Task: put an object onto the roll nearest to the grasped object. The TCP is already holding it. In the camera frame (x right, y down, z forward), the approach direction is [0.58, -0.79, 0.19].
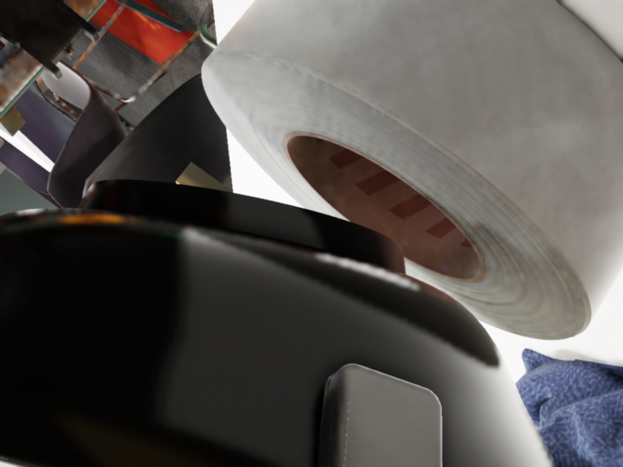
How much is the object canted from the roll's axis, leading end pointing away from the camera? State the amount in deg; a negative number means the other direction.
-1
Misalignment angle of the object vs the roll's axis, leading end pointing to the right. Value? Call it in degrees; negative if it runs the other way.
-25
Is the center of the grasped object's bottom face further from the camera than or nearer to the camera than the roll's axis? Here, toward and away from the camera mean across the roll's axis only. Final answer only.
Nearer
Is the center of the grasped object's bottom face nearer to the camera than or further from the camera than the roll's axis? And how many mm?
Nearer, 9 mm
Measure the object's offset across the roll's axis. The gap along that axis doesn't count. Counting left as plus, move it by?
-31 mm
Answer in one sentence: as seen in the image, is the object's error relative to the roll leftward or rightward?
Its error is leftward.
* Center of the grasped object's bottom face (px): [248, 223]
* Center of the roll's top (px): [378, 210]
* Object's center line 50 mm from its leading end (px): [214, 384]
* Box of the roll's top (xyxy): [200, 55, 587, 341]
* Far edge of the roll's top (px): [342, 240]
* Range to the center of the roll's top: 23.7 cm
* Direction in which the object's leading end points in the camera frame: [0.19, -0.97, 0.15]
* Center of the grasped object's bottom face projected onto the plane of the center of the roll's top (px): [305, 147]
